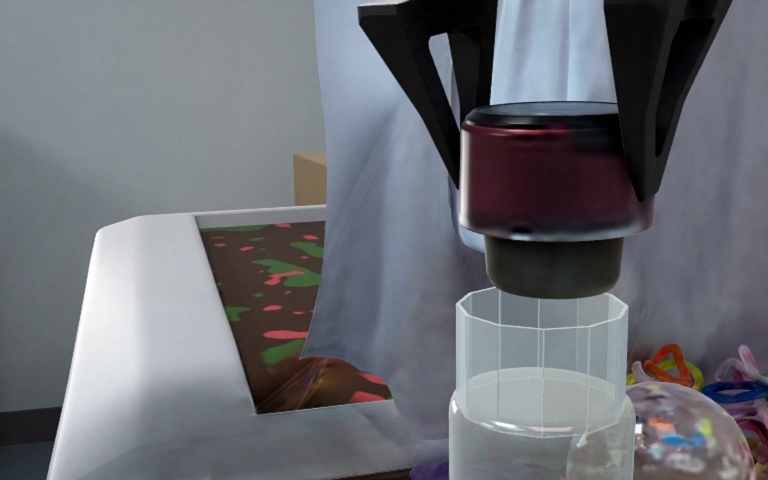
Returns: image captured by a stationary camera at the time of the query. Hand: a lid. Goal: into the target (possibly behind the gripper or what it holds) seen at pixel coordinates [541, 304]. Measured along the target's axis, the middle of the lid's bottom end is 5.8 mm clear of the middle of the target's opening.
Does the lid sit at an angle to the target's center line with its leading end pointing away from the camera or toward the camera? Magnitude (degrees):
0°

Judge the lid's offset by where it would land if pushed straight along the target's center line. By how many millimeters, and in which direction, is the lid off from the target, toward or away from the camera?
8.2 mm away from the camera

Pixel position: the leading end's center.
(552,284)

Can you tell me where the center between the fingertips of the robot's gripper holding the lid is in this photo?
(553,193)

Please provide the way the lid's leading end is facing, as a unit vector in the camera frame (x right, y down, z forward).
[0.02, 0.98, 0.21]

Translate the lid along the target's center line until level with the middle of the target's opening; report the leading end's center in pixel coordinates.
(552,299)

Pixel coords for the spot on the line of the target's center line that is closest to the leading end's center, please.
(541,289)
